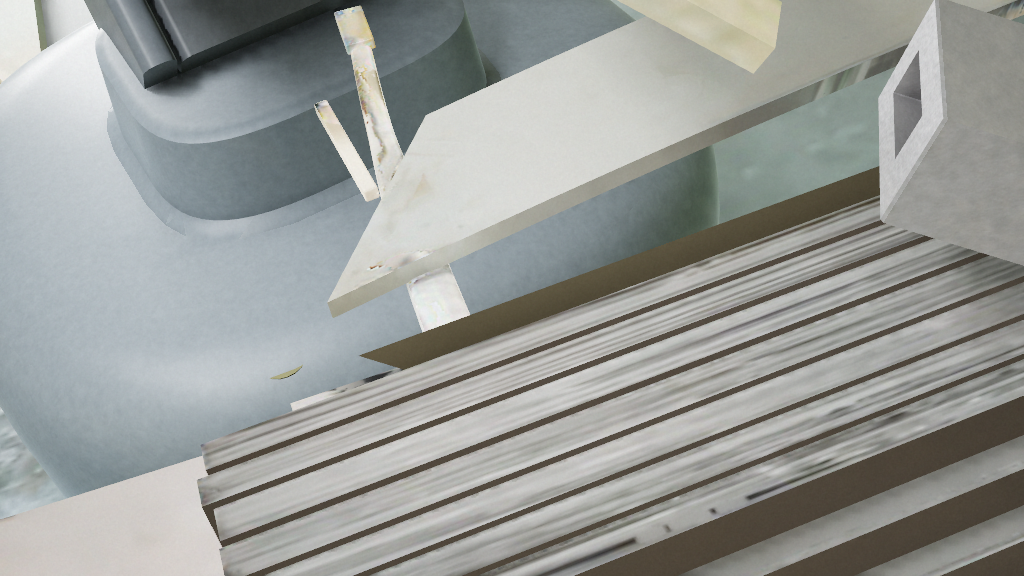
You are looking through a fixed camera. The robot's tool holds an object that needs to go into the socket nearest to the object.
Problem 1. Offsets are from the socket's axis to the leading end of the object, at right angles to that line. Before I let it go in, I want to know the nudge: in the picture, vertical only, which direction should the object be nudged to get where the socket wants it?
Down
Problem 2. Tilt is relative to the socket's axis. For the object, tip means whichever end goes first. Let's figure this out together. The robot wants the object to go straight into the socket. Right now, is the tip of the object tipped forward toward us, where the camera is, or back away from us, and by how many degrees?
Back away from us, 5 degrees.
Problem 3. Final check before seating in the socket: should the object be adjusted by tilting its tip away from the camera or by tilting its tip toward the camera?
It should be adjusted by tilting its tip 5° toward the camera.
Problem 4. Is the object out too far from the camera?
No
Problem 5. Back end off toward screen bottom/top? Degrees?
Toward screen top, 11°
